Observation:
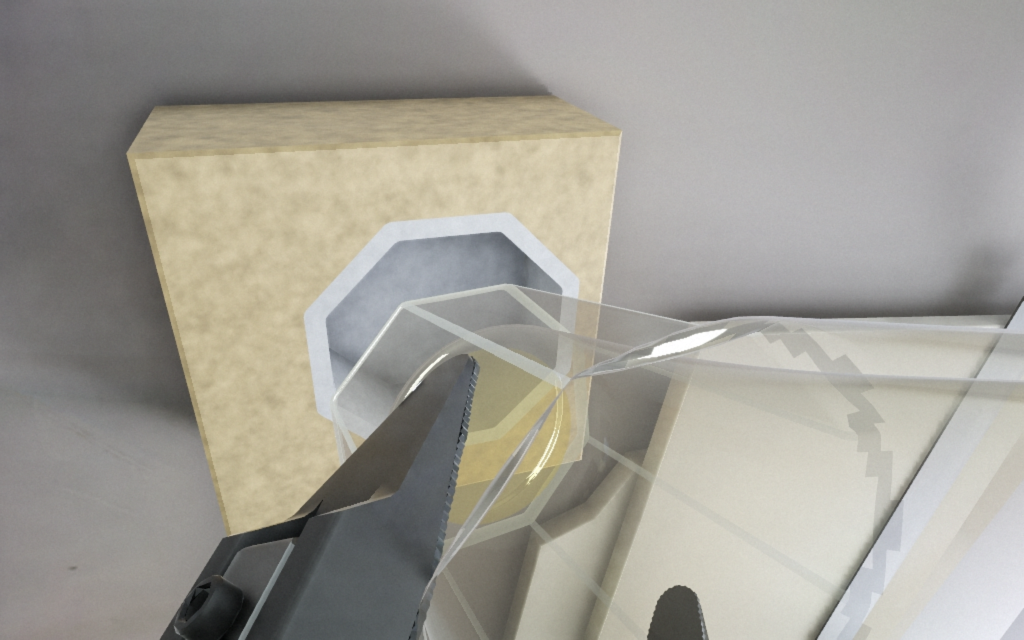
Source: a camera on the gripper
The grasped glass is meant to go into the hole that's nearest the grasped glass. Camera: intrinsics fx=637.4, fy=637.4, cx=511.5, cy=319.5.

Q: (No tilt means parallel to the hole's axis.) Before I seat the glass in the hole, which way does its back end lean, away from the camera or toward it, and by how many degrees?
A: Toward the camera, by 14 degrees.
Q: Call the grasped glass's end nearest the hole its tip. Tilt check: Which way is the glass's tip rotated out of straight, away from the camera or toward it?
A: The tip is rotated 14° away from the camera.
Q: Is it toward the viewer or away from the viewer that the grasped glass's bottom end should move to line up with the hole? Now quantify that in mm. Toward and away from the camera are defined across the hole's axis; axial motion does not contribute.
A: 1.5 mm away
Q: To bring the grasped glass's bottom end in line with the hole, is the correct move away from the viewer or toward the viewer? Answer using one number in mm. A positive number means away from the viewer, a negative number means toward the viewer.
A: 1.5
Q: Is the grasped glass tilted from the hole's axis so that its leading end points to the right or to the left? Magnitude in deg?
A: 12° left
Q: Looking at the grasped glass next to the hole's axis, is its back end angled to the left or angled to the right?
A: right
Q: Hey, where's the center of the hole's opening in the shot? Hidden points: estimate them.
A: [451, 345]
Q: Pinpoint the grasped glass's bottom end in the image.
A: [468, 418]
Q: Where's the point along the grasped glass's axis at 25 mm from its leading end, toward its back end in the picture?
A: [517, 460]
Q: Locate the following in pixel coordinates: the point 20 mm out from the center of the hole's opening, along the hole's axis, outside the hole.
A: [471, 387]
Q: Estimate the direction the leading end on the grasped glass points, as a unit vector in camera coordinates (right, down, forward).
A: [-0.43, -0.19, 0.88]
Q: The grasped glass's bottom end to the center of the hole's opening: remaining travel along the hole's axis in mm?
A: 31.5 mm
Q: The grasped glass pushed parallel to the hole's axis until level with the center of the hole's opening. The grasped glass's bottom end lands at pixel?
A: [436, 346]
